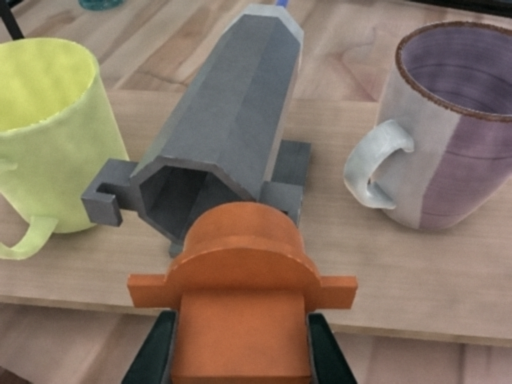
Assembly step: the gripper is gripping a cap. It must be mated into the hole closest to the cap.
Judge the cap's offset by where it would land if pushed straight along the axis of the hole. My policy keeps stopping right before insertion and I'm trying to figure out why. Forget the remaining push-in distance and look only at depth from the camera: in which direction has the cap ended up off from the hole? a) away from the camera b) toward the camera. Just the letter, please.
b
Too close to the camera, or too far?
Too close.
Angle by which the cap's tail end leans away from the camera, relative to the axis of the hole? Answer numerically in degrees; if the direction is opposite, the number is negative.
-4.2
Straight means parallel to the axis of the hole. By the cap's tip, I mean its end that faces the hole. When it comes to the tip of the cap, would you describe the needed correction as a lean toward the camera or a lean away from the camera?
Toward
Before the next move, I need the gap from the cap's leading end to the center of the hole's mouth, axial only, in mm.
14.8
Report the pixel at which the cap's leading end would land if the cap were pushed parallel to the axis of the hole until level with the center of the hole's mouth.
(253, 208)
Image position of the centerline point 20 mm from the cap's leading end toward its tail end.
(243, 292)
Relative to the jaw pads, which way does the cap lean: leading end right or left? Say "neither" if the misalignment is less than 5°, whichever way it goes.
neither
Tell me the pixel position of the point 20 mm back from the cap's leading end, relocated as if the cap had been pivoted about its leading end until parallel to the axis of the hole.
(229, 291)
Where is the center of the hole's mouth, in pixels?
(193, 209)
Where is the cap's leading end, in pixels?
(244, 240)
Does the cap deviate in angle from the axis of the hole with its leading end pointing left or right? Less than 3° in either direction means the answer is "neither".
Left
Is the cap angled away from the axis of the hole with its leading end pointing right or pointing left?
Left
